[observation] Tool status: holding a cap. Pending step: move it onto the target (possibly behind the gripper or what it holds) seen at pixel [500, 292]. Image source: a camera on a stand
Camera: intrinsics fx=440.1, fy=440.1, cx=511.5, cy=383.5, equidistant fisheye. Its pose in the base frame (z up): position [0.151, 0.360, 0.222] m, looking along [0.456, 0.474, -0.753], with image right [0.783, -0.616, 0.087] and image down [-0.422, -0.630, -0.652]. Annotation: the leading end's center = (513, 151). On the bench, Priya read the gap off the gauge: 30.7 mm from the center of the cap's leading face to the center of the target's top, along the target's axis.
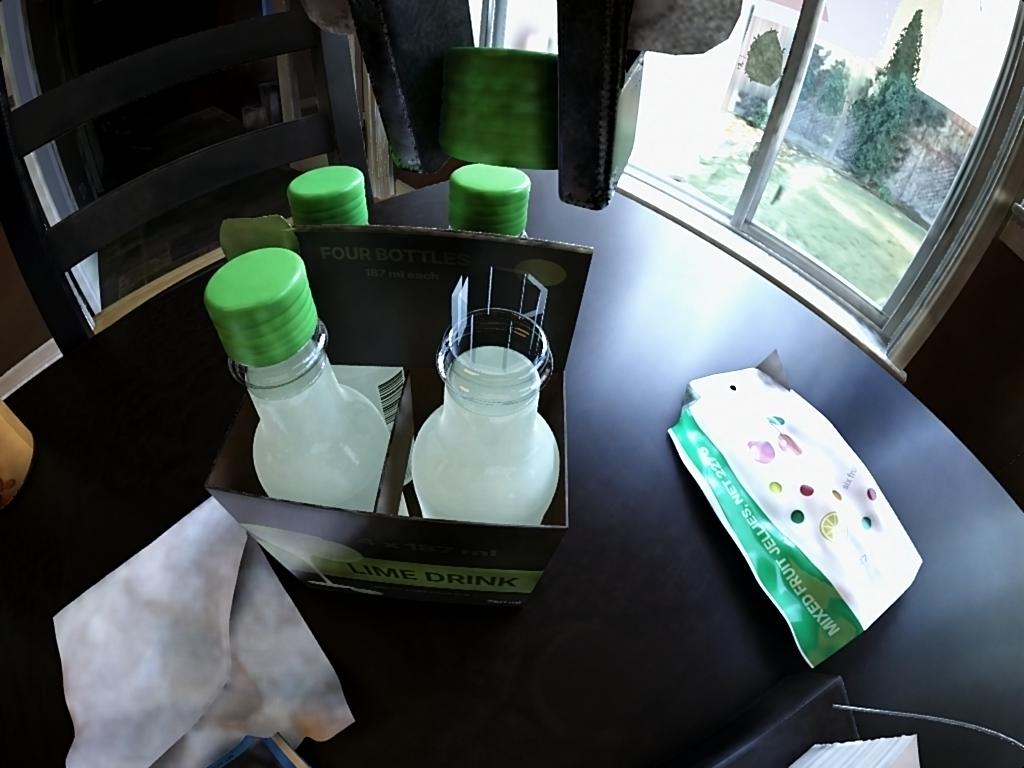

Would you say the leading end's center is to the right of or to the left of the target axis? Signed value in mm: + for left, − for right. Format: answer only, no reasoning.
0.0

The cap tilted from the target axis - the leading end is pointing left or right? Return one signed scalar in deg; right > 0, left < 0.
-0.3

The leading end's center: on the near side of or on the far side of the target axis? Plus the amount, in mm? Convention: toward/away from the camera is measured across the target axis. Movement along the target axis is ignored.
far side, 0.4 mm

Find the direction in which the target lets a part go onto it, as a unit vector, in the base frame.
[0.00, 0.00, -1.00]

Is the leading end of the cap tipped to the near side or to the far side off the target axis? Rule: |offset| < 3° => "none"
near side

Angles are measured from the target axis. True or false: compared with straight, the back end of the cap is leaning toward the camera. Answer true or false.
false

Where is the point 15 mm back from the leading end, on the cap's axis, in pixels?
(522, 67)

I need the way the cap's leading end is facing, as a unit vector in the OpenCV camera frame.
[-0.10, 0.74, 0.67]

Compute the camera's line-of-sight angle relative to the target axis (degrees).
52.8°

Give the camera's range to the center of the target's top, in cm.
9.3 cm

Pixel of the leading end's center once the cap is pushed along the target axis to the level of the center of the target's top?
(500, 291)
